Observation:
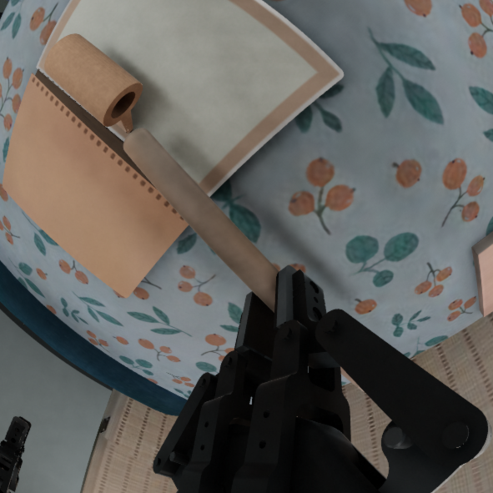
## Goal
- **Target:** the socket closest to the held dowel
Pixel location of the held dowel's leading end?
(132, 136)
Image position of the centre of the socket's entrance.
(123, 105)
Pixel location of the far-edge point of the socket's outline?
(127, 109)
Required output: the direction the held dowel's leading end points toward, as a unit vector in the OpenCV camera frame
[-0.68, -0.73, -0.10]
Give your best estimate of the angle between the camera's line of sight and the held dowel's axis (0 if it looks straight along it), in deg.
59°
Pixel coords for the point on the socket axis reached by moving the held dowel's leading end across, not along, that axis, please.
(145, 124)
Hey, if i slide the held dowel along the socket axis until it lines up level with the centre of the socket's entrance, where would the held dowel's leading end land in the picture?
(109, 116)
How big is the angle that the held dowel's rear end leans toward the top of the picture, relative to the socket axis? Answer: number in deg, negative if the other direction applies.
-6
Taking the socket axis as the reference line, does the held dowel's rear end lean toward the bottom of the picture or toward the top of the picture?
Down
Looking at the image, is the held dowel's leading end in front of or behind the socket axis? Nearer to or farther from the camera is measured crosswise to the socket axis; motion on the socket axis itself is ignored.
In front
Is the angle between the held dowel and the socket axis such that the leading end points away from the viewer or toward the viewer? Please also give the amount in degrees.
Away, 15°
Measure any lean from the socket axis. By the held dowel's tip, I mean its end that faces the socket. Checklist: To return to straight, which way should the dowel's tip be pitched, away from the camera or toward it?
The tip should be pitched 15° toward the camera.
